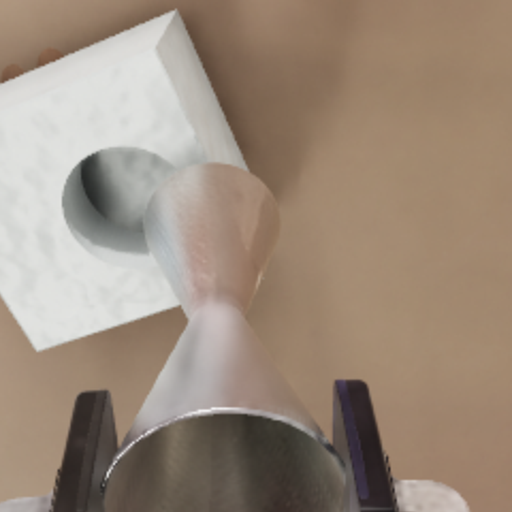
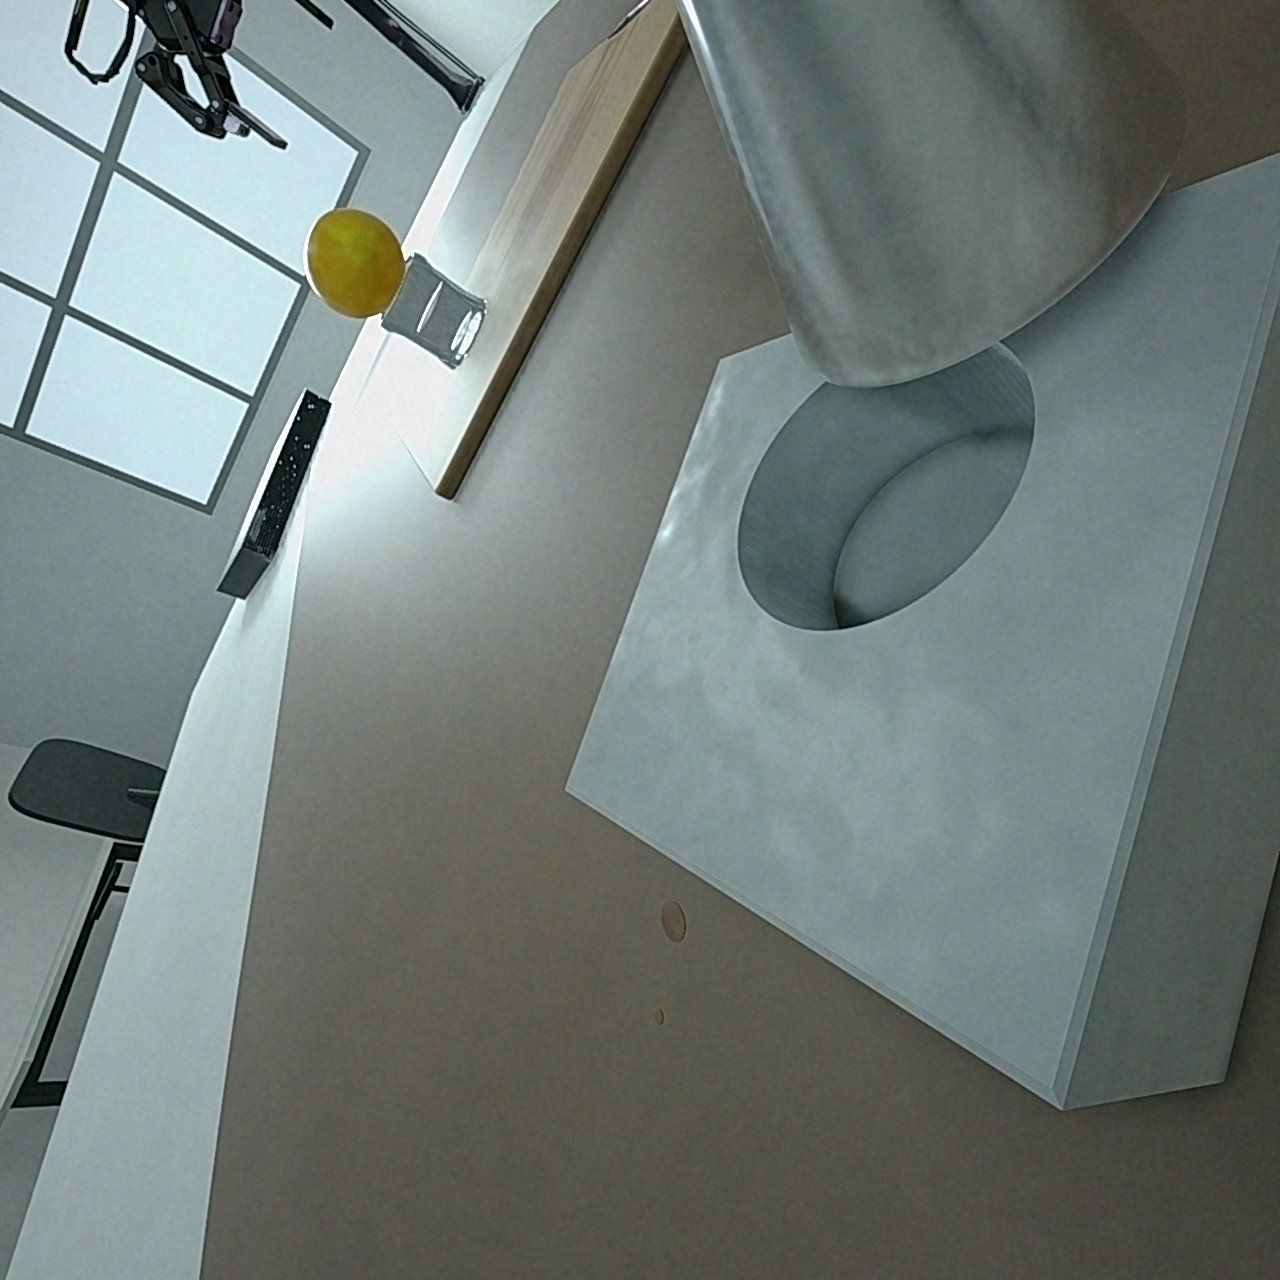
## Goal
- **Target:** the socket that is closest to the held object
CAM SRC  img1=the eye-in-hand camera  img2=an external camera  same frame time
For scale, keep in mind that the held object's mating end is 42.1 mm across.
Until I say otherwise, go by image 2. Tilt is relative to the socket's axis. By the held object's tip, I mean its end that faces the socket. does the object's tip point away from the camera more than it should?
no
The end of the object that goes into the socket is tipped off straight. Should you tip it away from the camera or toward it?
away
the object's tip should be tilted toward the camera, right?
no
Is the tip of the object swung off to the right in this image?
No.
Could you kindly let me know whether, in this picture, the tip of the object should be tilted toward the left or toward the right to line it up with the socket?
The tip should be tilted toward the right.
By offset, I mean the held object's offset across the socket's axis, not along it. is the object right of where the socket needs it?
yes
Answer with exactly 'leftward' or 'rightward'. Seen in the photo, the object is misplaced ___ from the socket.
rightward
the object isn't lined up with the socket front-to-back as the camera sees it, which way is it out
back, away from the camera
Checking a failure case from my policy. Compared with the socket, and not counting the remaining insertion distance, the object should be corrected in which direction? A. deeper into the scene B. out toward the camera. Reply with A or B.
B
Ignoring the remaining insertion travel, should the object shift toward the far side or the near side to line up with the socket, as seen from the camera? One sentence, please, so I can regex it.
It should shift toward the near side.
